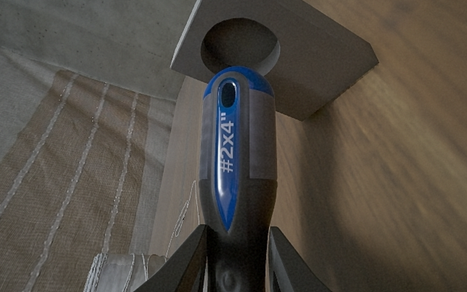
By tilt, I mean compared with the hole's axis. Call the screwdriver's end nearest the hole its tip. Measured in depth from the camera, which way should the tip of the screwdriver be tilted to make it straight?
Away from the camera

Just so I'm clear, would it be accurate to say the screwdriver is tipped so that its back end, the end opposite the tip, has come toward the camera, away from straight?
No

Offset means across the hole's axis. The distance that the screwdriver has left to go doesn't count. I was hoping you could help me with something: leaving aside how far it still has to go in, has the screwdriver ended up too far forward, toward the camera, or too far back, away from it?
back

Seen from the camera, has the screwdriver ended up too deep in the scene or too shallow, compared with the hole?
Too deep

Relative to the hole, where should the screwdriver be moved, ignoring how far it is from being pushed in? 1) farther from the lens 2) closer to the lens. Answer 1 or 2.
2
